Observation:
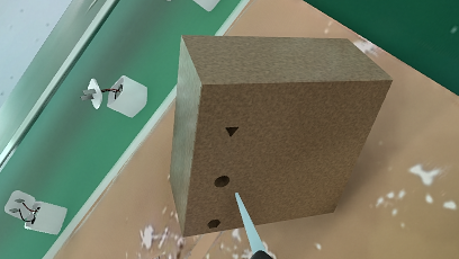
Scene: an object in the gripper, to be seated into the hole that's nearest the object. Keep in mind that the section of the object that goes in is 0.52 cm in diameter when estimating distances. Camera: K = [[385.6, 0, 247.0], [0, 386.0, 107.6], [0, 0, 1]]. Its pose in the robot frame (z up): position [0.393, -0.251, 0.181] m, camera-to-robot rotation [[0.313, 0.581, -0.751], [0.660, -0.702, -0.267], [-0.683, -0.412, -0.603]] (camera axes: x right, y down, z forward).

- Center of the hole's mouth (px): [221, 181]
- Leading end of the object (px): [236, 193]
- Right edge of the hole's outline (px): [229, 178]
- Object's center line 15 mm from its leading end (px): [247, 222]
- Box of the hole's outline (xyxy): [214, 175, 229, 187]
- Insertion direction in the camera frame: [-0.31, -0.58, 0.75]
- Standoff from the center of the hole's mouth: 3.0 mm
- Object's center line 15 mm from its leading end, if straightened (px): [247, 222]
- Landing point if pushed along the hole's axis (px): [234, 188]
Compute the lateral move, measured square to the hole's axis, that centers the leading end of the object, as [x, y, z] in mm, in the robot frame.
[0.0, 0.7, 8.0]
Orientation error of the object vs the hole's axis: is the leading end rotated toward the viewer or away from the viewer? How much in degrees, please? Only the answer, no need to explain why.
0°
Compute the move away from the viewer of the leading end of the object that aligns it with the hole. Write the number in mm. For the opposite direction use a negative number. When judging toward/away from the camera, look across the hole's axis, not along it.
-7.1
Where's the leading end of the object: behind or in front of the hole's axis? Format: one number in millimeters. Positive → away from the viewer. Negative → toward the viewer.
7.1
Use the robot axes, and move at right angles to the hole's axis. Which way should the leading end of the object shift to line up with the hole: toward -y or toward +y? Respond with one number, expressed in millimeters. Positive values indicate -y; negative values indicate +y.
-0.7
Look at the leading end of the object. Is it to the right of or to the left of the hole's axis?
Right
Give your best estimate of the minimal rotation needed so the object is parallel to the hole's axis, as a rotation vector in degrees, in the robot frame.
[0, 0, 0]
